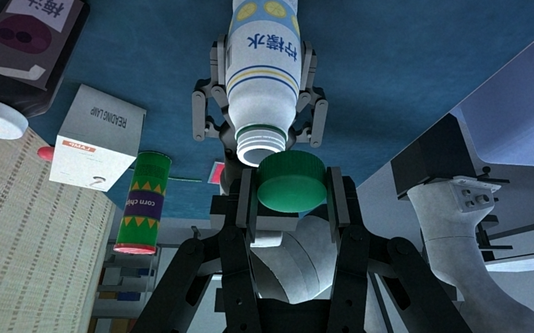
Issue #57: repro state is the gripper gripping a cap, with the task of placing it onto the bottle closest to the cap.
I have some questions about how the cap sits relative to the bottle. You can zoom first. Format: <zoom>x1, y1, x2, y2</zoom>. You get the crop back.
<zoom>200, 20, 400, 220</zoom>
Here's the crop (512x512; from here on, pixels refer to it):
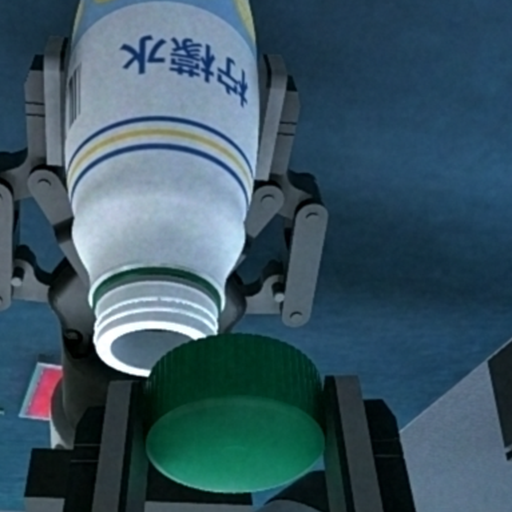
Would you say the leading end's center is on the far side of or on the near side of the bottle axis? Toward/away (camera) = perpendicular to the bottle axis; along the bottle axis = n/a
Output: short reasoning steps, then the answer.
Leading end at (232,391), bottle at (155,351)
Gap along the axis ≈ 23.3 mm
Pushed straight on, it lands at (230,308)
Its miss has a component of 43.0 px to the near side
Scale that way ≈ 1.82 px/mm
Offset = 43.0 / 1.82 = 23.6 mm
Answer: Near side
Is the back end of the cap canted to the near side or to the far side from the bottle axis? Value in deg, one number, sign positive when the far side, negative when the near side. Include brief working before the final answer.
If it were straight, the cap would be seen about 65° from end-on
It's seen about 52° from end-on
Its back end leans 65 - 52 = 13° to the near side, so its leading end points to the far side
Answer: -13
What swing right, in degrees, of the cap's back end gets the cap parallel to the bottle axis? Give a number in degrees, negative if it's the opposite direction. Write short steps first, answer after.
Leading end at (232,391)
10 mm back along its center line: (233,425)
If it were straight, that would be at (233,429)
The difference has a component of 0.5 px left
At about 4.32 px/mm, that's 0.5 / 4.32 = 0.1 mm
Its back end leans asin(0.1 / 10) = 1° that way, so its leading end points right
Answer: 1
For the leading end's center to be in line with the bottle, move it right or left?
Left
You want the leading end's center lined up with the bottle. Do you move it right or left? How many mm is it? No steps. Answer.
Left, 20.1 mm
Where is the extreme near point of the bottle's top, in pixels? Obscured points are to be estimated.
(152,320)
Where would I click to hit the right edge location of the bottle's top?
(216,351)
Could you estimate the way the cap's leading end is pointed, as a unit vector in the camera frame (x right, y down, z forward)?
[0.03, -0.78, 0.63]
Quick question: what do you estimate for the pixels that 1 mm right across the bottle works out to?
3.5
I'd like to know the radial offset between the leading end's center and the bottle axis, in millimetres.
31.0 mm
